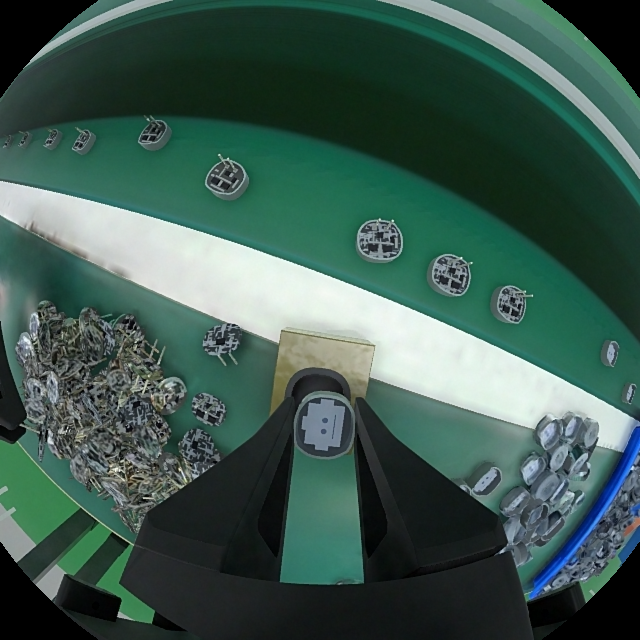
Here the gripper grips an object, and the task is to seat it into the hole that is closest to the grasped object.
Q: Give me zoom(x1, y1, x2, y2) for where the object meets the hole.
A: zoom(260, 350, 400, 490)
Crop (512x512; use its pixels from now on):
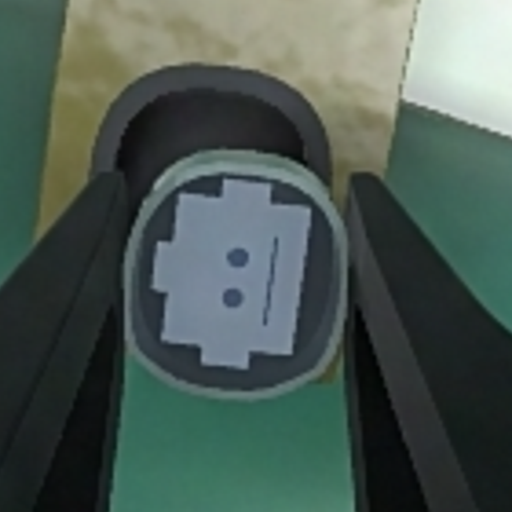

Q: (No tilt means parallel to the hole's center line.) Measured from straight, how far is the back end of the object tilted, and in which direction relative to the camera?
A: 8°, toward the camera

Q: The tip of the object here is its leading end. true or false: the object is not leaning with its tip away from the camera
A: false
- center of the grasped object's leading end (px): [235, 263]
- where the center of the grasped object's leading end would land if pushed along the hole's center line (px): [234, 196]
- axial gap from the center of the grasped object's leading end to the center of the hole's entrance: 24.1 mm
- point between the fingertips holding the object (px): [236, 212]
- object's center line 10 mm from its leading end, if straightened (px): [236, 298]
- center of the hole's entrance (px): [208, 196]
